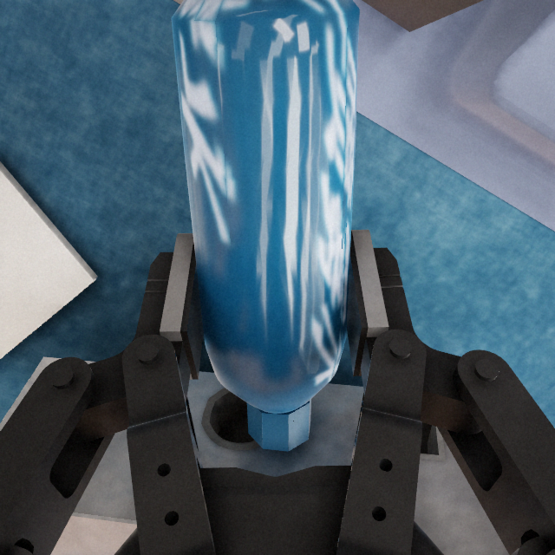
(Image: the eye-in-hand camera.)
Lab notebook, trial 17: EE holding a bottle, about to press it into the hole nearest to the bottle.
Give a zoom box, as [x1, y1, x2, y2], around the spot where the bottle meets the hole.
[120, 220, 450, 550]
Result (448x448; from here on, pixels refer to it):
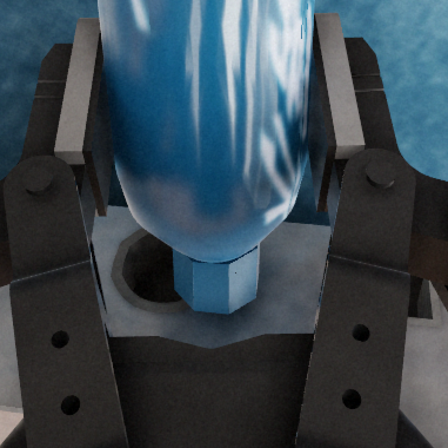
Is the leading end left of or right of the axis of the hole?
right
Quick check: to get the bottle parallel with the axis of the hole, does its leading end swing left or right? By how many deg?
1° right
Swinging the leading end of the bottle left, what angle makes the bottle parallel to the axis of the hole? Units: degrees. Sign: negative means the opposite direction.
-1
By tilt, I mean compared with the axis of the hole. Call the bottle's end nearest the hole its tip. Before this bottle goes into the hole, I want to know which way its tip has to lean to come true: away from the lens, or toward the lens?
Away from the lens
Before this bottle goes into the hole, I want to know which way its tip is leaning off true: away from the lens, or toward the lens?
Toward the lens
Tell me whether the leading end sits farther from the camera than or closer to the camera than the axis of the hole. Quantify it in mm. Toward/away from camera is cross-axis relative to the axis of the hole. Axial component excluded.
8.0 mm closer
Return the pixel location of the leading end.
(217, 281)
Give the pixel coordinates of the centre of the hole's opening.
(166, 264)
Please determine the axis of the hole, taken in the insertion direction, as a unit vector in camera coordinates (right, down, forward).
[0.02, 0.78, 0.62]
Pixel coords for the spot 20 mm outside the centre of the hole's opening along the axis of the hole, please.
(161, 212)
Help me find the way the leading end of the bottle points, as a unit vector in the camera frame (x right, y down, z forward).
[0.02, 0.87, 0.49]
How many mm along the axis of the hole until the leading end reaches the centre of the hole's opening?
1.8 mm
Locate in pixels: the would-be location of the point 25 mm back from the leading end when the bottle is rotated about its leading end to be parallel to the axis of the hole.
(215, 215)
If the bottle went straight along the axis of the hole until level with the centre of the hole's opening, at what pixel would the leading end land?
(217, 286)
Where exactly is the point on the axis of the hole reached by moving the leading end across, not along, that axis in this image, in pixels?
(166, 259)
